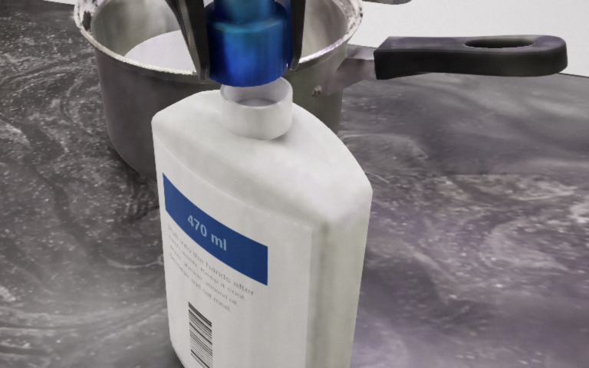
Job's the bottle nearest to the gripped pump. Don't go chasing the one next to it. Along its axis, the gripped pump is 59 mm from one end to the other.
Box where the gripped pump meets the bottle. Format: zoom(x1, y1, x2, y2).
zoom(190, 0, 350, 160)
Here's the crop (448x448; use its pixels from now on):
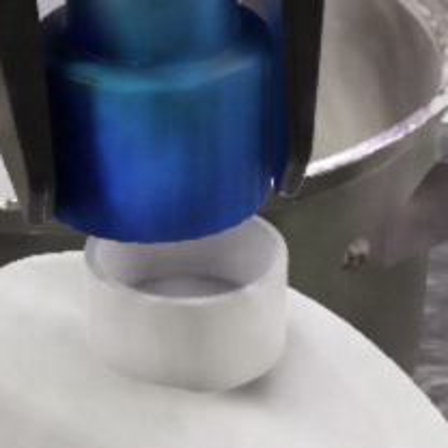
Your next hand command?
Move the gripped pump 0.0040 m right and 0.0029 m towards the camera. Then slide it straight on.
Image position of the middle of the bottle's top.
(185, 249)
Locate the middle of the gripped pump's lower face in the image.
(154, 188)
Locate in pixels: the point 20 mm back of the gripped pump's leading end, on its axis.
(151, 44)
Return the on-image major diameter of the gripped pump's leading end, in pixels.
237 px
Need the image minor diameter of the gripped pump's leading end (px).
113 px
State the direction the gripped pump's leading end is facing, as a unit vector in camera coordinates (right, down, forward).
[-0.02, 0.80, 0.60]
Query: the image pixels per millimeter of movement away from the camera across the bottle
4.0
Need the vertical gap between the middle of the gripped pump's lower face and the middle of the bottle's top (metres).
0.0074 m
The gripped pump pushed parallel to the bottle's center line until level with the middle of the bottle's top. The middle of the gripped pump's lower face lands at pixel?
(154, 238)
